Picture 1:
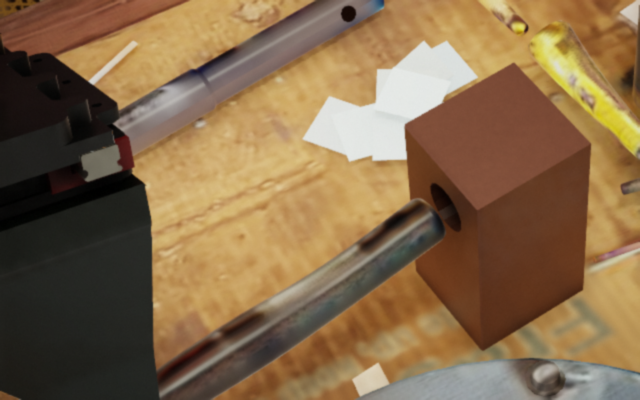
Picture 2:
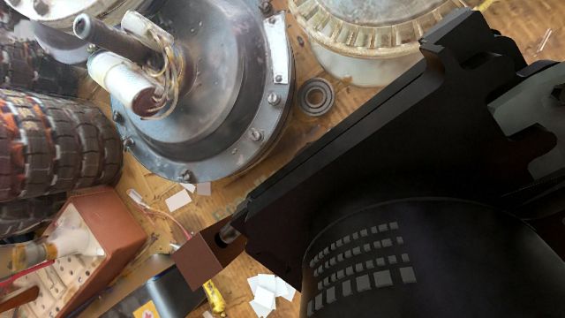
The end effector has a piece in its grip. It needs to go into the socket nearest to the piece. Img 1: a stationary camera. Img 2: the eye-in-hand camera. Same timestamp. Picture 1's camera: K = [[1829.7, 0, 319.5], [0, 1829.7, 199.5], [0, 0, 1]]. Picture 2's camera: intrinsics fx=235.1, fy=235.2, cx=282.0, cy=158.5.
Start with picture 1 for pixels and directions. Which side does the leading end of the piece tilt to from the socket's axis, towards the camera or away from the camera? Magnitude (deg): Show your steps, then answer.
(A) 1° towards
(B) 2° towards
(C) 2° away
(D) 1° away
Leading end at (435, 215)
50 mm back along its center line: (289, 312)
If it were straight, that would be at (282, 304)
The difference has a component of 1.4 px towards the camera
At about 0.76 px/mm, that's 1.4 / 0.76 = 1.8 mm
Its tail end leans asin(1.8 / 50) = 2° that way, so its leading end points away from the camera
Answer: C
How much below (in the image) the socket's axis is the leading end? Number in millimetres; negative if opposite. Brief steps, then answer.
Leading end at (435, 215), socket at (445, 207)
Gap along the axis ≈ 3.7 mm
Pushed straight in, it lands at (445, 208)
Its miss has a component of 1.0 px down in the image
Scale that way ≈ 3.61 px/mm
Offset = 1.0 / 3.61 = 0.3 mm
Answer: 0.3
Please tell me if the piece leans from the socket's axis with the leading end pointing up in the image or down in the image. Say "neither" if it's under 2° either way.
up
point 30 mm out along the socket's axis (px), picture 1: (355, 260)
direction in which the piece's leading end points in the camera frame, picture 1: [0.80, -0.52, 0.29]
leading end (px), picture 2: (224, 237)
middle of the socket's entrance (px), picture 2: (221, 240)
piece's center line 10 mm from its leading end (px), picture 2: (231, 230)
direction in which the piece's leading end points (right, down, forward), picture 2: [-0.69, 0.67, 0.26]
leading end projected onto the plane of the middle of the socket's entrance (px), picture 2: (221, 239)
